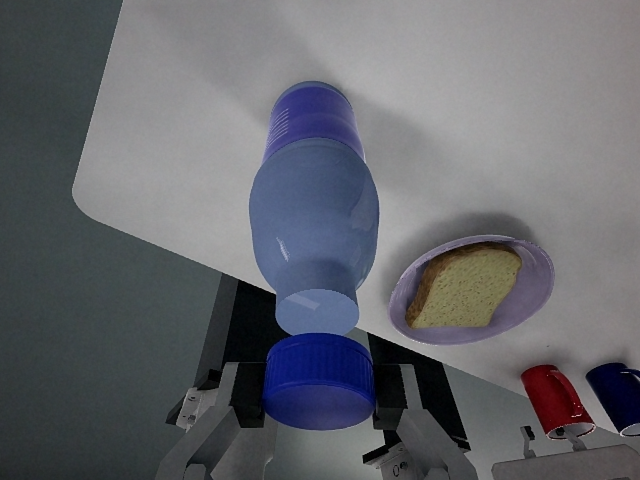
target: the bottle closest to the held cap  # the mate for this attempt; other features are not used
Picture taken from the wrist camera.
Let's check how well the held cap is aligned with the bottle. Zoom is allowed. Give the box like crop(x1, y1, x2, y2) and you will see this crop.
crop(220, 260, 390, 430)
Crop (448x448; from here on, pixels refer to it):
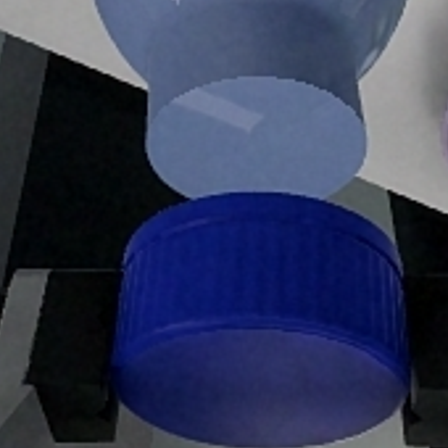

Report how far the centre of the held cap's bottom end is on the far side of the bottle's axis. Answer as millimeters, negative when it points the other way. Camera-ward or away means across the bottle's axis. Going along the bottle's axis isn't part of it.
6.8

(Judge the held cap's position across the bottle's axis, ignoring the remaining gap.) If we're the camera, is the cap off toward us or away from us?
away from us

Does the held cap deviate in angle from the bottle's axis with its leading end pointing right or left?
Right

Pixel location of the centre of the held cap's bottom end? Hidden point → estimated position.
(262, 269)

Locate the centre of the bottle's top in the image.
(257, 150)

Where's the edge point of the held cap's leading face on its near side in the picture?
(259, 188)

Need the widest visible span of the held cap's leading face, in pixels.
277 px

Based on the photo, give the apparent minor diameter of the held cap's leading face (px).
145 px

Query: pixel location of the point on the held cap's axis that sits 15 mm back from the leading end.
(259, 372)

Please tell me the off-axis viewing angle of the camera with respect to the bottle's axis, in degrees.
53 deg

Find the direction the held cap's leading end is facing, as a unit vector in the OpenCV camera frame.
[0.03, -0.65, 0.76]

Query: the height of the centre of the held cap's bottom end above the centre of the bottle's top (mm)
16.2 mm

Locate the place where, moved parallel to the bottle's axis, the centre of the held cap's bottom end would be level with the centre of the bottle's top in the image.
(259, 176)
